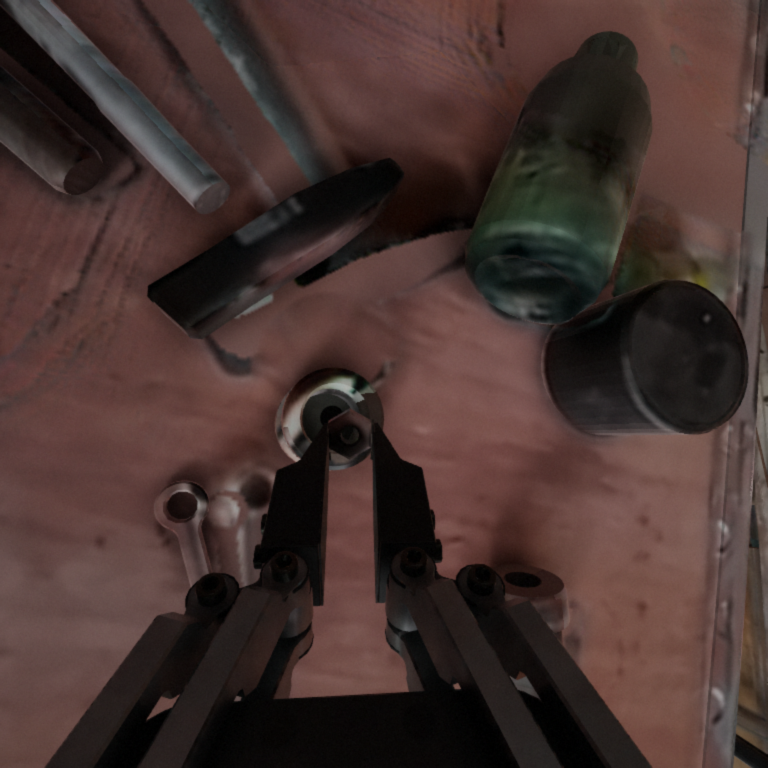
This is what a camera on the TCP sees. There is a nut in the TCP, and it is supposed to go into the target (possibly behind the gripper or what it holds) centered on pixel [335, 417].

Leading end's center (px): (349, 431)
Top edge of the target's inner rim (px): (336, 383)
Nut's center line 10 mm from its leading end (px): (349, 435)
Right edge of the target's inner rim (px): (369, 418)
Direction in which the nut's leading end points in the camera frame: [-0.07, -0.03, 1.00]
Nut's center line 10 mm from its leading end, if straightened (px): (356, 430)
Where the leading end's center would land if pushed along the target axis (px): (343, 431)
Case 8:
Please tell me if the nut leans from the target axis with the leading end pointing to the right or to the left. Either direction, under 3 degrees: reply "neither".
Right
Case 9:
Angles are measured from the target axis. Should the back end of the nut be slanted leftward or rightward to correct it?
It should be slanted rightward.
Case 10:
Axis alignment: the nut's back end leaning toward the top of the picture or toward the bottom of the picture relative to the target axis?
Down
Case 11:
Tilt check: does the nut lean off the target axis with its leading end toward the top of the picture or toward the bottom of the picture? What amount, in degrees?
Up, 9 degrees
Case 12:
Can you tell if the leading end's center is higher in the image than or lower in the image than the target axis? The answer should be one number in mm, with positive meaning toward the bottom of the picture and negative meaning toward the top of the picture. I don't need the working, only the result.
5.0
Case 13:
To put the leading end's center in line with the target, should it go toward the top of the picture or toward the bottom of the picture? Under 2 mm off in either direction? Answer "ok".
Up
